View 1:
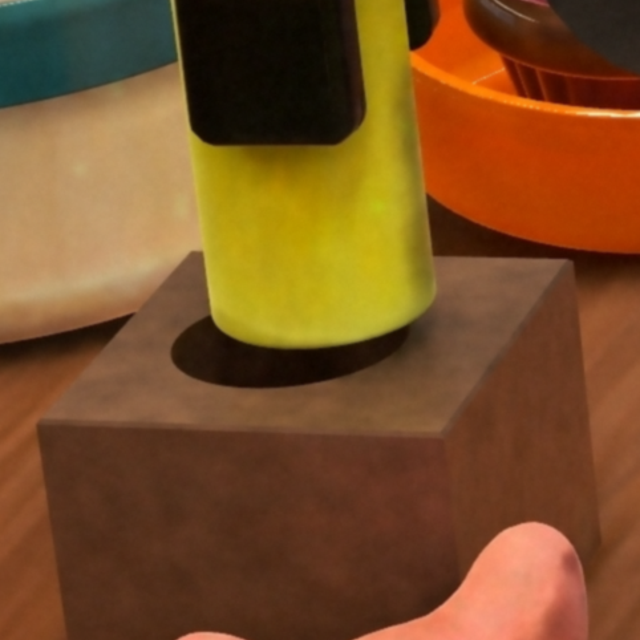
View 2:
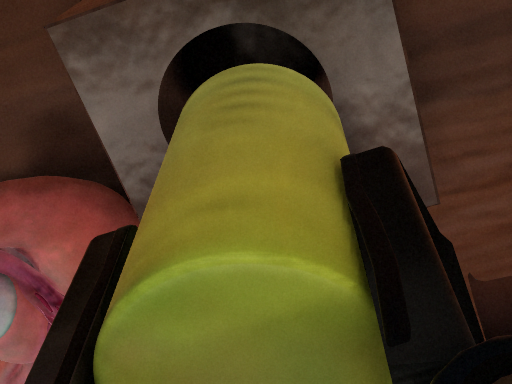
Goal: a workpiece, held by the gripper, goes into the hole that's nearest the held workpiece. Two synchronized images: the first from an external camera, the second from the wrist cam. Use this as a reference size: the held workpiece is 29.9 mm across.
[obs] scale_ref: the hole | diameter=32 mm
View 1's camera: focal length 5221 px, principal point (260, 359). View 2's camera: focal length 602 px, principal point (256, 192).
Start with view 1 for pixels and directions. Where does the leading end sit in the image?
(324, 305)
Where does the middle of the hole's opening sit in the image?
(290, 339)
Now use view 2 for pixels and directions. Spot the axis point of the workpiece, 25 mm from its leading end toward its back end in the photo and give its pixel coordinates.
(256, 213)
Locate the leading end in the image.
(259, 144)
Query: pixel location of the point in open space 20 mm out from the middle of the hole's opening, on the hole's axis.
(241, 157)
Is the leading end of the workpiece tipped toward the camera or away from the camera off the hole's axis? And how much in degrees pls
0 degrees
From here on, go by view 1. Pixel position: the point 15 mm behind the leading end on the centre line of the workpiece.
(311, 200)
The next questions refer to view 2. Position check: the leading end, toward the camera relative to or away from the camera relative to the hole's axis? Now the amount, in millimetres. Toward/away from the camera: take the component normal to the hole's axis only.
4 mm away
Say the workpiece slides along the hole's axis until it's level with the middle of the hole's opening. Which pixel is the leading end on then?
(259, 134)
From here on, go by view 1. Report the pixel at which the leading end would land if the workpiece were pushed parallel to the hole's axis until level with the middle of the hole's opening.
(328, 337)
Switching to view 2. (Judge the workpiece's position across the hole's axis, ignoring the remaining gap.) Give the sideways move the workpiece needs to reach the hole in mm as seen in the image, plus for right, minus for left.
-3 mm
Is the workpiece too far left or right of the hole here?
right
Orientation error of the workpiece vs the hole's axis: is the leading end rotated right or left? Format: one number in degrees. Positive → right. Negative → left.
0
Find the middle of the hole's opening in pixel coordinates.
(245, 111)
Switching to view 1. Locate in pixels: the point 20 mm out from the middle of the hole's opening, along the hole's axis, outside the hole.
(272, 199)
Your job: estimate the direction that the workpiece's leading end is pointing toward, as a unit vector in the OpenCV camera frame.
[0.12, 0.92, 0.39]
